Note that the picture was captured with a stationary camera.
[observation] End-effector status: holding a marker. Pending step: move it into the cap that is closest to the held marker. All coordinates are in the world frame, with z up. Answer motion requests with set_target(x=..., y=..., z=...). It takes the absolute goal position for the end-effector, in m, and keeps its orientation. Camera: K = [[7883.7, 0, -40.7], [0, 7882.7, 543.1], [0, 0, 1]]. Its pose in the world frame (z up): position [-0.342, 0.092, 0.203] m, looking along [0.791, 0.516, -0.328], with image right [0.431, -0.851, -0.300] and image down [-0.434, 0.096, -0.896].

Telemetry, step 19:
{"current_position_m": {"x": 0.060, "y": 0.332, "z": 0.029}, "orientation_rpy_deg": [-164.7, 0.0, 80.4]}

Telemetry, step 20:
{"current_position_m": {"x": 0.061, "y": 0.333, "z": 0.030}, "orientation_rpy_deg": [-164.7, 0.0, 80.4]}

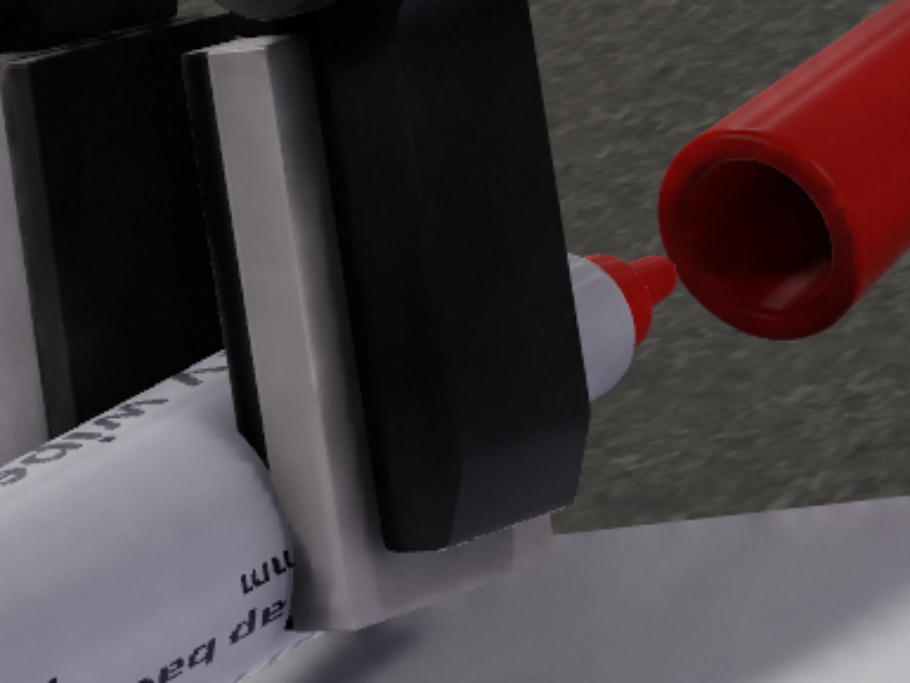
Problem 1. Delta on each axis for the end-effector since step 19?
{"x": 0.001, "y": 0.001, "z": 0.001}
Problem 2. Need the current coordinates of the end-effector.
{"x": 0.061, "y": 0.333, "z": 0.030}
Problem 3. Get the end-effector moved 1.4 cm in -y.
set_target(x=0.061, y=0.319, z=0.030)
